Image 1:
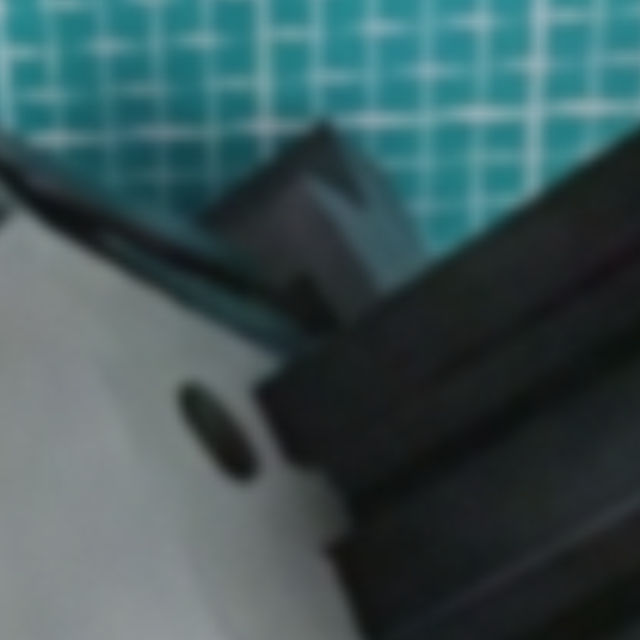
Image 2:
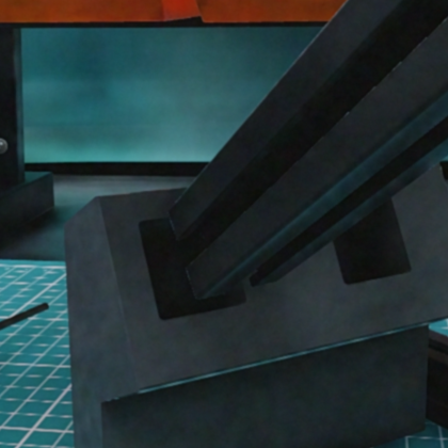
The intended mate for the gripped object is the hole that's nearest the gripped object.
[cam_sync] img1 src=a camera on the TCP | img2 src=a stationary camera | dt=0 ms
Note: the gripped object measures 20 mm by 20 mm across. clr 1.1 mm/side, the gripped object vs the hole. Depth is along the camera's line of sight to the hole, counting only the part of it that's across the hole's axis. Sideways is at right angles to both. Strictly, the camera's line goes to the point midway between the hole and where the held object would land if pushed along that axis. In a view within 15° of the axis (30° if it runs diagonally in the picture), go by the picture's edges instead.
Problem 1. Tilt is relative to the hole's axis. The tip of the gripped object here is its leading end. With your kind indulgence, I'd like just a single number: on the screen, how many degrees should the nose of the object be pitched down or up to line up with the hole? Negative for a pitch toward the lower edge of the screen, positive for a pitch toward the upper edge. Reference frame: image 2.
+7°

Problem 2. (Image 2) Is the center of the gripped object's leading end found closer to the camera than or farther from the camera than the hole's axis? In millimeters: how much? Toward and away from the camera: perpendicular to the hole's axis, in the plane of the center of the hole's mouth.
0.0 mm

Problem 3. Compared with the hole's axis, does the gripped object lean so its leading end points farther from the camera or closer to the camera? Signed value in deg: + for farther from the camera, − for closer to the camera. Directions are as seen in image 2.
2

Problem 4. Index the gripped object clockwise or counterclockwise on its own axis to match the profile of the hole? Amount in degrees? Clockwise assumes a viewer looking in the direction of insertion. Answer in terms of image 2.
clockwise, 2°
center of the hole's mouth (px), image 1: (287, 368)
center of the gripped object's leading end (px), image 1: (235, 346)
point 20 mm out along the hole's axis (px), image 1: (216, 338)
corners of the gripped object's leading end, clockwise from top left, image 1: (150, 328), (250, 252), (328, 366), (219, 444)
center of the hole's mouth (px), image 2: (193, 263)
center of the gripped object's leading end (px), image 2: (224, 245)
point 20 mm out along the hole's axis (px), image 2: (236, 240)
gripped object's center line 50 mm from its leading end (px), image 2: (340, 138)
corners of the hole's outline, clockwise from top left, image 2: (137, 221), (224, 210), (247, 303), (159, 320)
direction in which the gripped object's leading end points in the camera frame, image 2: [-0.40, 0.38, 0.84]
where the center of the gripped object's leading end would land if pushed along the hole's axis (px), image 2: (192, 262)
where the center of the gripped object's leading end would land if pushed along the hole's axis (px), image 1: (288, 369)
